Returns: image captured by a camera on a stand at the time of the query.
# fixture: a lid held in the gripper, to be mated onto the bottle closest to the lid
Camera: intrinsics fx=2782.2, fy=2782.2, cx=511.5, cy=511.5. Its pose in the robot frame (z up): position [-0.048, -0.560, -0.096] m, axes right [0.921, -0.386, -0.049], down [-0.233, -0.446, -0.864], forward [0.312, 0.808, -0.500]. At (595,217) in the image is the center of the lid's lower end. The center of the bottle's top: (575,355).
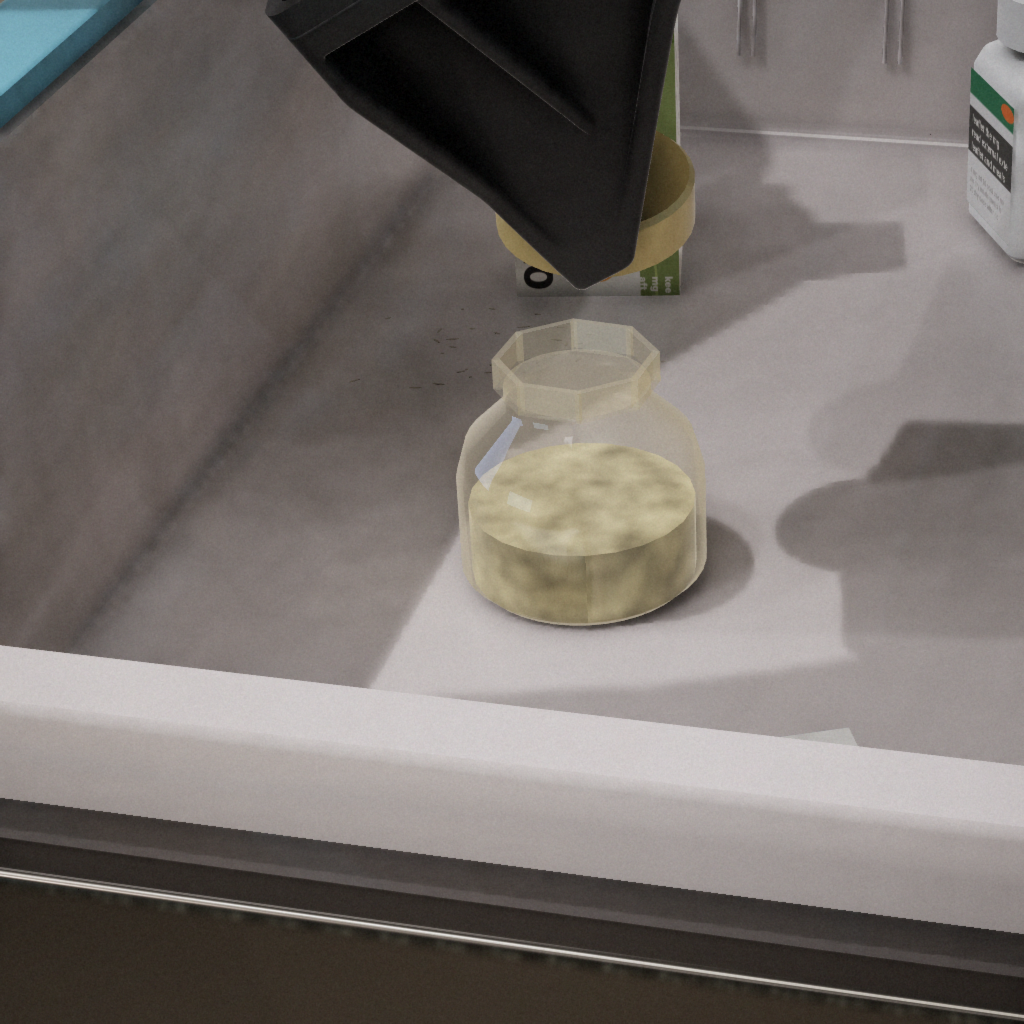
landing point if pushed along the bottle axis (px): (600,337)

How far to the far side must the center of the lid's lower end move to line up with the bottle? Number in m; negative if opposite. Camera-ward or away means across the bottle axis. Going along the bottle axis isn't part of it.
-0.0072

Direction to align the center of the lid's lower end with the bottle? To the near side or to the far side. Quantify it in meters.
near side, 0.0072 m
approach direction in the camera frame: [0.05, 0.86, 0.50]
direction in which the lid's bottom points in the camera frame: [0.05, 0.74, 0.67]

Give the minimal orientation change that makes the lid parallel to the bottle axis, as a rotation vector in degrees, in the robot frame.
[-11, 5, 0]

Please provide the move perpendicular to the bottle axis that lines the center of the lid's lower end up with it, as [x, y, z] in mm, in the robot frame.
[-7.2, -4.8, 0.0]

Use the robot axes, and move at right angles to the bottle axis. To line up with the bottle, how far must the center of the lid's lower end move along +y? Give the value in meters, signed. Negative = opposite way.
-0.0048

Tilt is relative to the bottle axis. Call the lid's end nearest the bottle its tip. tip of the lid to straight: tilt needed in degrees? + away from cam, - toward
-12°

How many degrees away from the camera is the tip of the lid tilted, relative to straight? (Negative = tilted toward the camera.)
12°
